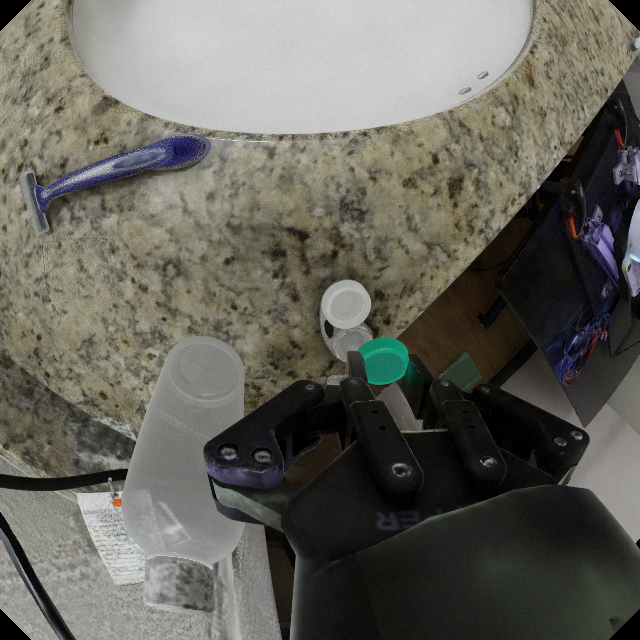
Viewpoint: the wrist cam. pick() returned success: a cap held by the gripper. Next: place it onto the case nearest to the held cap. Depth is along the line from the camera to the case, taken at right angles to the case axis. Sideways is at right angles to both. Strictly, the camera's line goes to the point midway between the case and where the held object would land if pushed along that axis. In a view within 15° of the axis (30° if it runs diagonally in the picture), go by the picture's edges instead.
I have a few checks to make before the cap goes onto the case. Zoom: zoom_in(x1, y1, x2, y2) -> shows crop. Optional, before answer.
zoom_in(310, 270, 440, 400)
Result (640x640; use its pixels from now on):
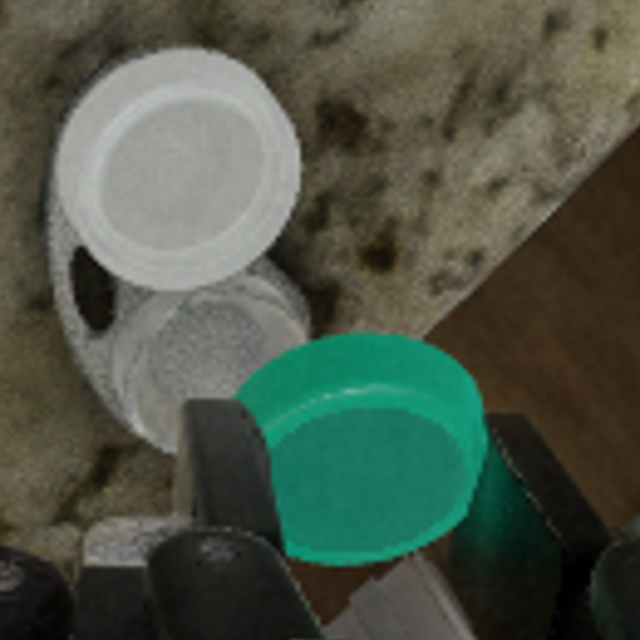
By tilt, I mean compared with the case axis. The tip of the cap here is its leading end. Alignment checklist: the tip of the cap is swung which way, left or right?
right
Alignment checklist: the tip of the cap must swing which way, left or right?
left
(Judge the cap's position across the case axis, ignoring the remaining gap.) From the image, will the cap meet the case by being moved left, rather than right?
Yes
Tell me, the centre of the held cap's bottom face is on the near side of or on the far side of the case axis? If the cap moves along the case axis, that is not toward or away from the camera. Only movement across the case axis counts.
Near side
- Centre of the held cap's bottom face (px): (351, 430)
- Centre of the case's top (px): (218, 376)
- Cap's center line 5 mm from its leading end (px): (356, 461)
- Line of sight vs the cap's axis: 46°
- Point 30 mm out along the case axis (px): (290, 506)
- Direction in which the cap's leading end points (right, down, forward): [0.04, -0.62, 0.79]
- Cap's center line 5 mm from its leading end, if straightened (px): (367, 455)
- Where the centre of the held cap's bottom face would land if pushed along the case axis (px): (257, 287)
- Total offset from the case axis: 15 mm
